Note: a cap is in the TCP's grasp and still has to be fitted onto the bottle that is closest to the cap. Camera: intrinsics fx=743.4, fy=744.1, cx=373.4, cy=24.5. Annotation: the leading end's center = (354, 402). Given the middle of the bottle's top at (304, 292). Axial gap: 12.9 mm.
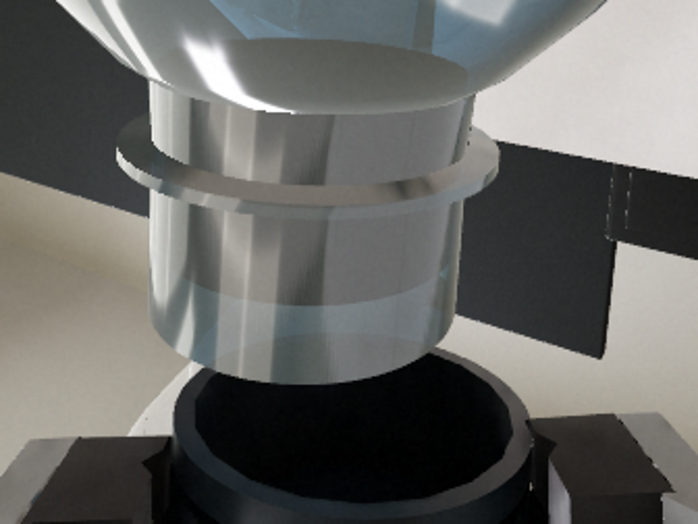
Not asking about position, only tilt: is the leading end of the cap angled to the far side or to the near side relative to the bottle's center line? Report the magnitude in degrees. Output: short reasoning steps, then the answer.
Leading end at (354, 402)
10 mm back along its center line: (348, 492)
If it were straight, that would be at (349, 484)
The difference has a component of 9.3 px to the near side
At about 6.73 px/mm, that's 9.3 / 6.73 = 1.4 mm
Its tail end leans asin(1.4 / 10) = 8° that way, so its leading end points to the far side
So: Far side, 8°
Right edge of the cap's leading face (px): (527, 409)
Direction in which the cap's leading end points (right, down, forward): [0.06, -1.00, 0.00]
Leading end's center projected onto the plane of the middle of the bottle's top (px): (360, 294)
